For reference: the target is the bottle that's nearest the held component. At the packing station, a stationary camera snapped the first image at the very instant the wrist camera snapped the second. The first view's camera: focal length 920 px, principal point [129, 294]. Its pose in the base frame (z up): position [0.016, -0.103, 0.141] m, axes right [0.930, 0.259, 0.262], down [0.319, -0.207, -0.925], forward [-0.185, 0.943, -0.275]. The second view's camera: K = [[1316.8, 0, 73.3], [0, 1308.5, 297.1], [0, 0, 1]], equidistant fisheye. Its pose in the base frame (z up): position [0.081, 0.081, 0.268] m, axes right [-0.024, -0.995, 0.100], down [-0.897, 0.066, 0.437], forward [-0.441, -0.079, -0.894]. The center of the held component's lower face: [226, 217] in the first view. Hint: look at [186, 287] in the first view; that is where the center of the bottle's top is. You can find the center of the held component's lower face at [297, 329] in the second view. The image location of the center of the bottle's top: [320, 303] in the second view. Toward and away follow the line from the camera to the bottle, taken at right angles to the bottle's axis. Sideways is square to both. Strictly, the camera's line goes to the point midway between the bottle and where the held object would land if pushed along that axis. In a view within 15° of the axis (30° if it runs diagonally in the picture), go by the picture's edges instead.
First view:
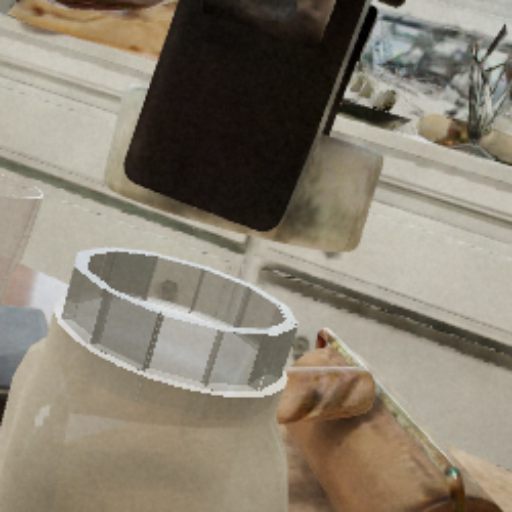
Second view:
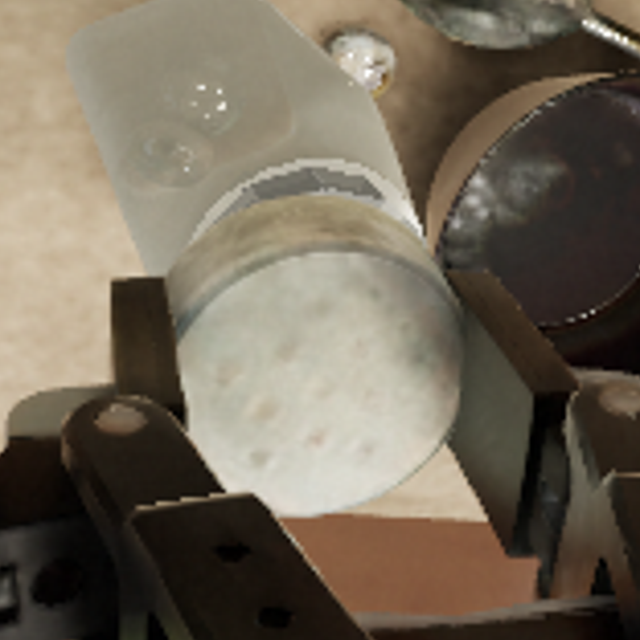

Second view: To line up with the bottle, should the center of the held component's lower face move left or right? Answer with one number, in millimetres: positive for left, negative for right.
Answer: -4.6
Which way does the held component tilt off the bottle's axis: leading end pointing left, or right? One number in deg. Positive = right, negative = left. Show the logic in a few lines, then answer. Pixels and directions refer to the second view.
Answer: Leading end at [297, 329]
10 mm back along its center line: [310, 368]
If it were straight, that would be at [316, 365]
The difference has a component of 6.8 px left
At about 7.83 px/mm, that's 6.8 / 7.83 = 0.9 mm
Its rear end leans asin(0.9 / 10) = 5° that way, so its leading end points right
So: 5
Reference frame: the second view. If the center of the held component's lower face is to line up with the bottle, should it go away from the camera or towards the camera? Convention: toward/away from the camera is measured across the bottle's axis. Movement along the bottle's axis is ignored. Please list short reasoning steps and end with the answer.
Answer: The second view: leading end at [297, 329], bottle at [320, 303]
The first view: leading end at [226, 217], bottle at [186, 287]
Let g be the gap along the axis, d the offset away from the second view's camera, and s the offset to the right in the second view
s ≈ -4.6 mm
In the second view it looks 1.3 mm out along the axis: 0.51 g + 0.86 d + 0.02 s = 1.3
In the first view it looks 12.2 mm out along the axis: 0.97 g - 0.09 d - 0.23 s = 12.2
Solving: g = 11.0 mm, d = -4.9 mm
So: away
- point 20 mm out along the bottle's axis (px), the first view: [224, 160]
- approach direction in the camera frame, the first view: [-0.26, 0.92, 0.28]
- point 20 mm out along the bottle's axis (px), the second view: [360, 371]
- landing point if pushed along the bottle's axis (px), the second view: [277, 293]
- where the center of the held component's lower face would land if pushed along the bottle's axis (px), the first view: [206, 283]
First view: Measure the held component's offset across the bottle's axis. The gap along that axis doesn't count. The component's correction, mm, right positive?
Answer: -2.8 mm
